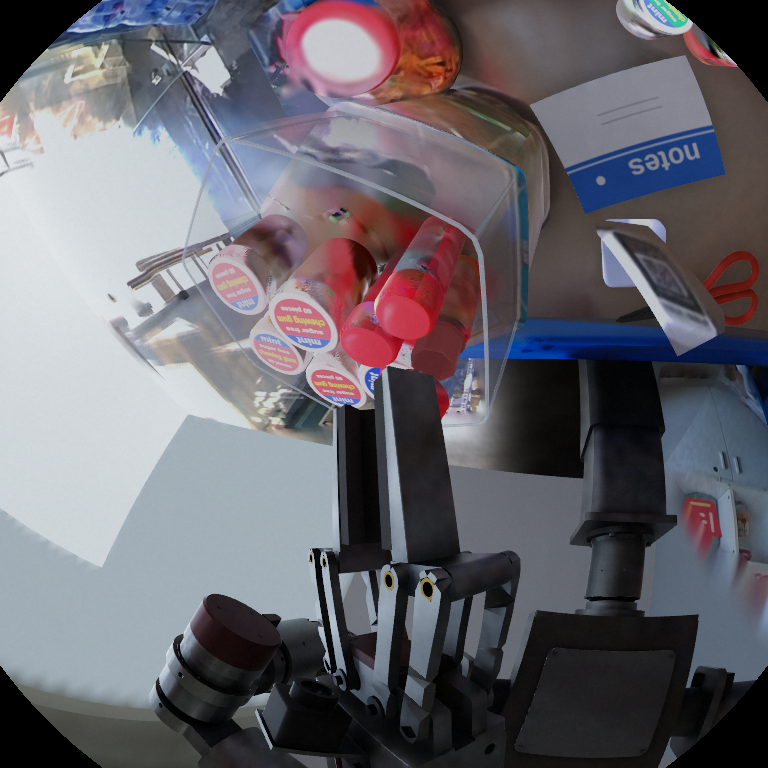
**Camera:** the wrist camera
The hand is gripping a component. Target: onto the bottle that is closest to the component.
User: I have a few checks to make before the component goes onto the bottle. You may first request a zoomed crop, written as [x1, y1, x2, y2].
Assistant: [350, 330, 480, 460]
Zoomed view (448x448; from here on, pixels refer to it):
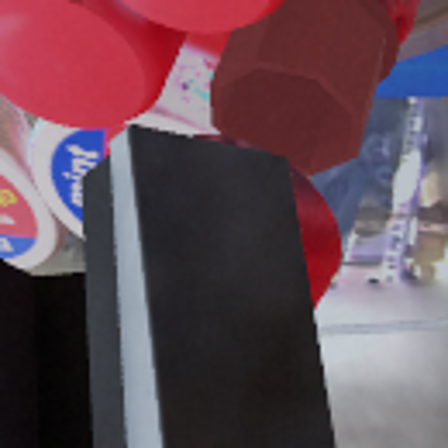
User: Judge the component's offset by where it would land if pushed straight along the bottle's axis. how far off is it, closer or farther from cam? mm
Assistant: farther, 2.1 mm
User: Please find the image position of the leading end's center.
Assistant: (243, 219)
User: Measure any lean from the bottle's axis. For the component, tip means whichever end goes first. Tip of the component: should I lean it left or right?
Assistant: Left.
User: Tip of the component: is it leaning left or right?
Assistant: Right.
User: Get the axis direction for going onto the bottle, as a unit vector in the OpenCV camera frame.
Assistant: [0.34, -0.76, 0.56]
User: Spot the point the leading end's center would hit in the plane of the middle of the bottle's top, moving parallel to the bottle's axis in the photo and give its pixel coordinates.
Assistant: (275, 127)
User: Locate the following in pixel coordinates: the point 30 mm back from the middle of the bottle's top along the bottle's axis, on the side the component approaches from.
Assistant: (225, 291)
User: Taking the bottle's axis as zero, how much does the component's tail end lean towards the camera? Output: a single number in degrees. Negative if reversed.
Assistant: 7
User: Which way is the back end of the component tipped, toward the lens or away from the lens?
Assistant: Toward the lens
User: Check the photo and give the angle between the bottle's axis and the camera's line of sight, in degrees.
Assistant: 50
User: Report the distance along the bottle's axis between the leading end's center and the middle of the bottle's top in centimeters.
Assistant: 1.71 cm
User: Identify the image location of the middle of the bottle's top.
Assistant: (284, 120)
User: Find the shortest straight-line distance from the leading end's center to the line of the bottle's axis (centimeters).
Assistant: 0.23
